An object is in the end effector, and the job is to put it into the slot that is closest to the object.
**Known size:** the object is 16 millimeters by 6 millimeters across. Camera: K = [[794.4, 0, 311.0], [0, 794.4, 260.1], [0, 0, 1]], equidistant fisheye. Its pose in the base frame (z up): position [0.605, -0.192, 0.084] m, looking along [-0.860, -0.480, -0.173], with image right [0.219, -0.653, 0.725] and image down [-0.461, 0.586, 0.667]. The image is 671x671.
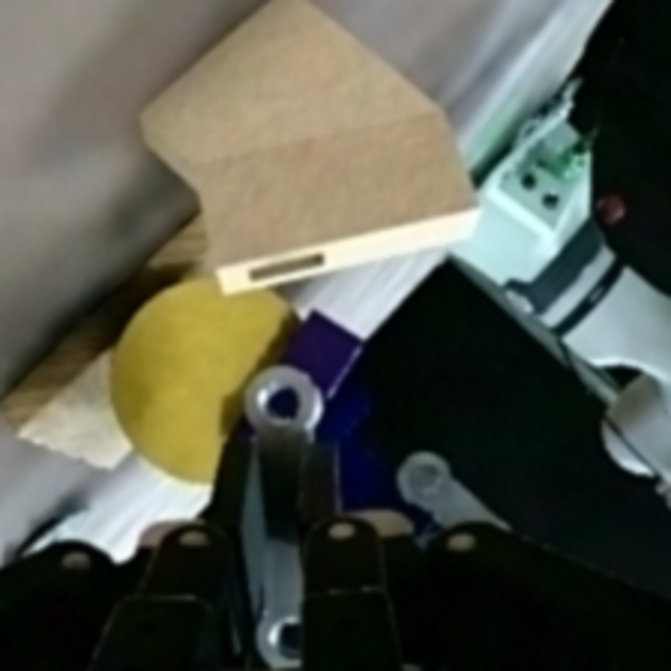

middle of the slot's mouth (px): (286, 267)
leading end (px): (281, 367)
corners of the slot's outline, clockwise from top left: (247, 269), (324, 251), (324, 265), (250, 283)
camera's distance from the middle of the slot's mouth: 17.7 cm
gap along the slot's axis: 20 mm
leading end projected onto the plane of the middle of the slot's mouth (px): (261, 285)
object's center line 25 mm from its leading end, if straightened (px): (308, 476)
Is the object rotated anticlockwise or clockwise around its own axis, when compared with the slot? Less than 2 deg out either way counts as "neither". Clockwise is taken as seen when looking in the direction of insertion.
anticlockwise
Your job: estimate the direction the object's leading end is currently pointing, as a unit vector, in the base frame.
[0.21, -0.66, -0.72]
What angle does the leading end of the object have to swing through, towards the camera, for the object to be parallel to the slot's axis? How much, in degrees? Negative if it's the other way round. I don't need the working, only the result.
-9
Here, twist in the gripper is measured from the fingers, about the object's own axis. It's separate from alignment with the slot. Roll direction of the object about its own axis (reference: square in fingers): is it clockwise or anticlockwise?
anticlockwise
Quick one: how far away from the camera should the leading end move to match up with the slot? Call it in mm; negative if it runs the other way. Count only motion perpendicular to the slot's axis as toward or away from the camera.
-6
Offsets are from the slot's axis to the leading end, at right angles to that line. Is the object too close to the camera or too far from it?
Too far
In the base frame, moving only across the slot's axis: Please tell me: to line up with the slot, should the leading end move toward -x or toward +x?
+x
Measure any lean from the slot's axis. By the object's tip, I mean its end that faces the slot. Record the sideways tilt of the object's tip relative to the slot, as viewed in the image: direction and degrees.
Right, 11°
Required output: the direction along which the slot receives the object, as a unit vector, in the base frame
[0.00, -0.56, -0.83]
